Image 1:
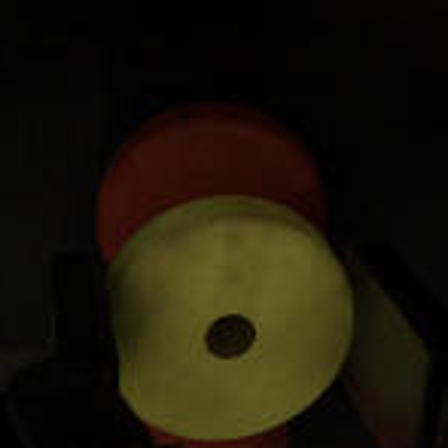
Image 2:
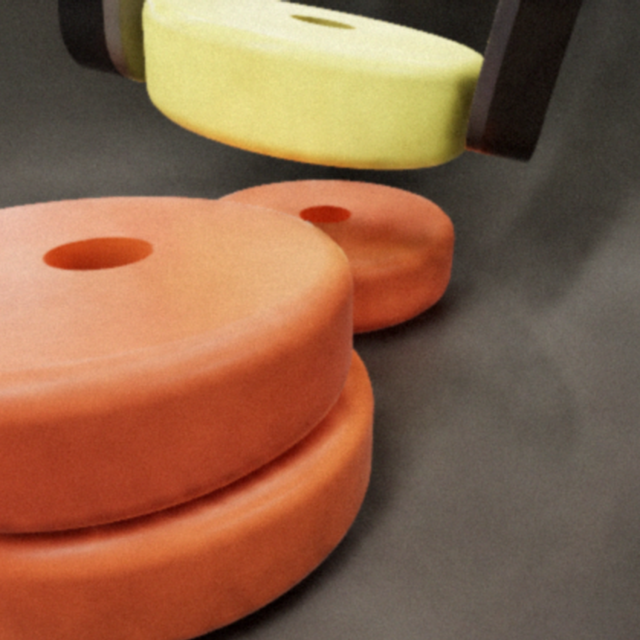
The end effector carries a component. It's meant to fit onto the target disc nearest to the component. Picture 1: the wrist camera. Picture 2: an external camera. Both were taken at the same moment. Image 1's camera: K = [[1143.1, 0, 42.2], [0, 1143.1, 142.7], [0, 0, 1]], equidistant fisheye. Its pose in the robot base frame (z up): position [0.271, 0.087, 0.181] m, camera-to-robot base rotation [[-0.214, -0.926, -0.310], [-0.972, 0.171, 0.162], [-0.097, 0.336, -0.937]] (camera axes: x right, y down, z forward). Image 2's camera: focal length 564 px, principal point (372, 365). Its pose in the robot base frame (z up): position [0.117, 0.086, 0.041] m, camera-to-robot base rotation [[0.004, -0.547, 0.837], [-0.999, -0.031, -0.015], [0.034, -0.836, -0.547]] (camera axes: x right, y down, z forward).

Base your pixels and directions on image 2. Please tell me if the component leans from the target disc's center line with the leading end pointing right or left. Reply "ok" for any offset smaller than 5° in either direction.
Left
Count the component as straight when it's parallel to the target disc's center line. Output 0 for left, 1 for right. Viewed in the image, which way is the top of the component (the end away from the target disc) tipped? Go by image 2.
1
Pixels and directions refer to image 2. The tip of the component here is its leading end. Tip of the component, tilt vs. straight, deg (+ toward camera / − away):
-3°
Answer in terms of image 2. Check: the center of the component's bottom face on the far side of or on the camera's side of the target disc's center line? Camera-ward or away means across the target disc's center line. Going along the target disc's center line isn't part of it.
Camera's side
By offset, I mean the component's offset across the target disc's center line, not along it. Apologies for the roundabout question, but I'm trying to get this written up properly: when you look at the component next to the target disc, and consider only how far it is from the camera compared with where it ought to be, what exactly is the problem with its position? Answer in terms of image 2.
It's too close to the camera
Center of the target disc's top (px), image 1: (213, 228)
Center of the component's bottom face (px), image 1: (219, 304)
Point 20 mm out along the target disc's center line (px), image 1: (219, 285)
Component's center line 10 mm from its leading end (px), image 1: (231, 338)
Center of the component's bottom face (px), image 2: (314, 120)
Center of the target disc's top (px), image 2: (326, 210)
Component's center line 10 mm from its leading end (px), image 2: (324, 25)
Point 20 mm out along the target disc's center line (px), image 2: (324, 51)
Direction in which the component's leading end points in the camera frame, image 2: [-0.17, 0.80, 0.58]
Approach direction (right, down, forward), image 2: [-0.03, 0.84, 0.55]
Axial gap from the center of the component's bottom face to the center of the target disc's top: 13.2 mm
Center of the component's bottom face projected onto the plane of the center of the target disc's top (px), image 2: (317, 226)
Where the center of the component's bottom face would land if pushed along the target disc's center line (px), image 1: (215, 266)
